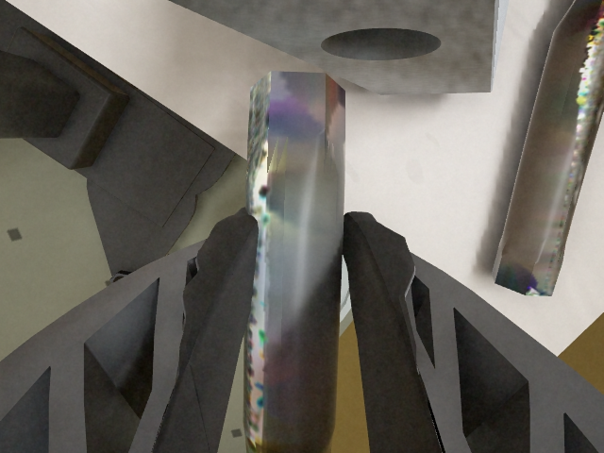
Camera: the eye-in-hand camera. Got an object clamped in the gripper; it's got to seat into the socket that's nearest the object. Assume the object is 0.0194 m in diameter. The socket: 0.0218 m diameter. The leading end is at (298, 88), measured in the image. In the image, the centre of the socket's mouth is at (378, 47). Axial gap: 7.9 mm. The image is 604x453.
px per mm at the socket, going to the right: 5.4

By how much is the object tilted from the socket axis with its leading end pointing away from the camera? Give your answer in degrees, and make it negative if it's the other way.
+12

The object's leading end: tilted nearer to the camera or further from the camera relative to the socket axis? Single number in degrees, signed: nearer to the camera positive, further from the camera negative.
-12
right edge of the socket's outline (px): (438, 48)
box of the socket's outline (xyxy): [320, 28, 440, 60]

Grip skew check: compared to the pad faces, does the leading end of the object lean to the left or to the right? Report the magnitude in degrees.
1 degree left
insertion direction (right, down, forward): [0.04, -0.96, -0.27]
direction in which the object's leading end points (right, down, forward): [0.03, -1.00, -0.07]

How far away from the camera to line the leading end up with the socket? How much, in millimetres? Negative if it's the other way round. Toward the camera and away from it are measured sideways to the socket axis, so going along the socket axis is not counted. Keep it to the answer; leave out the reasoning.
+1.8

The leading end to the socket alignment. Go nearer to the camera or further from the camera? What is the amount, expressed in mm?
1.8 mm further
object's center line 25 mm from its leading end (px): (295, 218)

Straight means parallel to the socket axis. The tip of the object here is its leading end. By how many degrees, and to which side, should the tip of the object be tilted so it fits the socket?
2° to the right

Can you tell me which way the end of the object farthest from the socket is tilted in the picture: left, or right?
Right
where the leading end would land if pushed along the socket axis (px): (299, 42)
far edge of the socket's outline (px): (372, 60)
